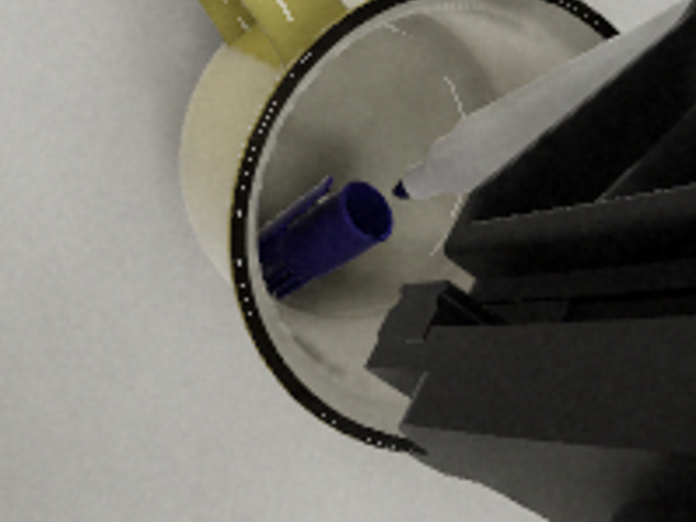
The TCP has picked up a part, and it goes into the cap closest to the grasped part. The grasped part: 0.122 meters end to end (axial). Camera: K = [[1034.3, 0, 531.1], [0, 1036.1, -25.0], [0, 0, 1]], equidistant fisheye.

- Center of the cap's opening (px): [367, 210]
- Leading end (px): [394, 194]
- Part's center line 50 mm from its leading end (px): [556, 113]
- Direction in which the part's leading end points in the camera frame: [-0.69, 0.44, 0.58]
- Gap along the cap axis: 13 mm
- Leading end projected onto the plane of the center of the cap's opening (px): [357, 218]
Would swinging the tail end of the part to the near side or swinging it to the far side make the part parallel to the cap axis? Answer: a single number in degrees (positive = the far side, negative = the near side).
+9
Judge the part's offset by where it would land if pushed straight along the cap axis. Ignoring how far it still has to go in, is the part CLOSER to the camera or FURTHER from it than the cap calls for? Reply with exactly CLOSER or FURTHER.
CLOSER
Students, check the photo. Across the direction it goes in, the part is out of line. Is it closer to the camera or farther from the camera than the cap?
Closer
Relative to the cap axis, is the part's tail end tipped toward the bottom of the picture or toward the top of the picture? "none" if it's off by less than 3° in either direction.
Down
